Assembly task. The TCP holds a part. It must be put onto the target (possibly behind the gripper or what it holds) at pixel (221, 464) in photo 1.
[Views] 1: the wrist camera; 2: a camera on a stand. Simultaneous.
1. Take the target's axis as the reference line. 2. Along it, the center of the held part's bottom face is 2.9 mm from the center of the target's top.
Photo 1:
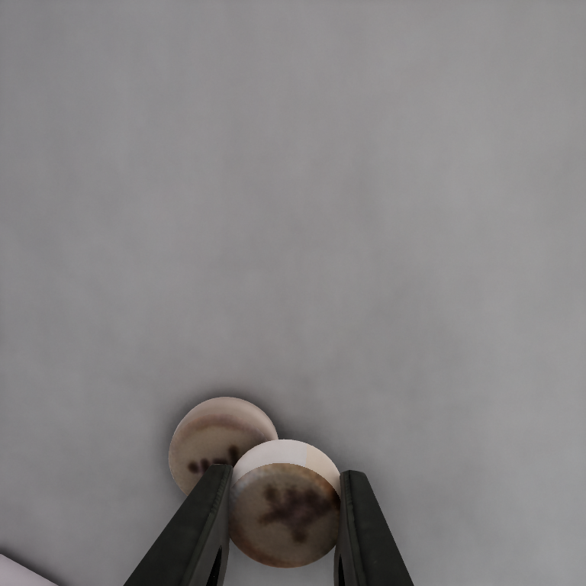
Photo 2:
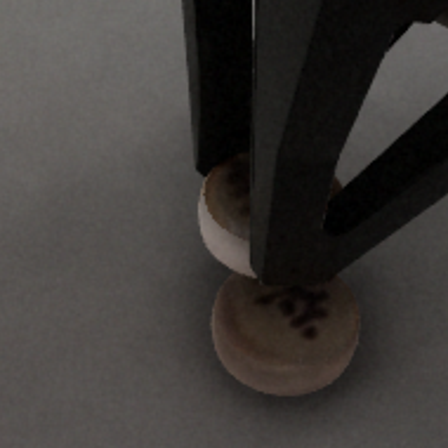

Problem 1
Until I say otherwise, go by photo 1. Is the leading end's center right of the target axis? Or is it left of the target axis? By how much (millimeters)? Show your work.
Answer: Leading end at [286, 487], target at [221, 464]
Gap along the axis ≈ 2.9 mm
Pushed straight on, it lands at [286, 479]
Its miss has a component of 67.5 px right
Scale that way ≈ 4.24 px/mm
Offset = 67.5 / 4.24 = 15.9 mm
Answer: 15.9 mm right

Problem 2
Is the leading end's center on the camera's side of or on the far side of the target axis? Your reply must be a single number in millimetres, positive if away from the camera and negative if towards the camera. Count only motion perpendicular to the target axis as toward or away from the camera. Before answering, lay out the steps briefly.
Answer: Photo 1: leading end at [286, 487], target at [221, 464]
Photo 2: leading end at [270, 230], target at [287, 306]
Let g be the gap along the axis, d the offset away from photo 1's camera, and s the offset to the right in photo 1
s ≈ 15.9 mm
In photo 1 it looks 0.4 mm out along the axis: 0.56 g + 0.82 d - 0.11 s = 0.4
In photo 2 it looks -4.9 mm across the axis (right is positive): 0.94 d - 0.34 s = -4.9
Solving: g = 3.0 mm, d = 0.5 mm
Answer: 0.5

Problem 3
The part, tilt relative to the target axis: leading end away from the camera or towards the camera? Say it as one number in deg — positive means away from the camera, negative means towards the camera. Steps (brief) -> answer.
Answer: If it were straight, the part would be seen about 35° from end-on
It's seen about 36° from end-on
Its back end leans 36 - 35 = 1° away from the camera, so its leading end points towards the camera
Answer: -1

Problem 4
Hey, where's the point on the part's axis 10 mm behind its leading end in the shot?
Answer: [283, 519]

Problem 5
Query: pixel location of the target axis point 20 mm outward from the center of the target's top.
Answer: [200, 525]

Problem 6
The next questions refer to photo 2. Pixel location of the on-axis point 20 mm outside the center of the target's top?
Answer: [297, 228]

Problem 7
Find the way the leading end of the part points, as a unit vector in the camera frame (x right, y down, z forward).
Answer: [-0.09, 0.59, 0.81]

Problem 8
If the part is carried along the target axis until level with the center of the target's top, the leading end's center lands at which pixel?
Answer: [269, 241]

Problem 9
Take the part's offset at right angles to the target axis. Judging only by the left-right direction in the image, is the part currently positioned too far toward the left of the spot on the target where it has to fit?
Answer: Yes

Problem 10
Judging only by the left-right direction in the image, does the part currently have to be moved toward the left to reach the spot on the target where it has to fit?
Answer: No
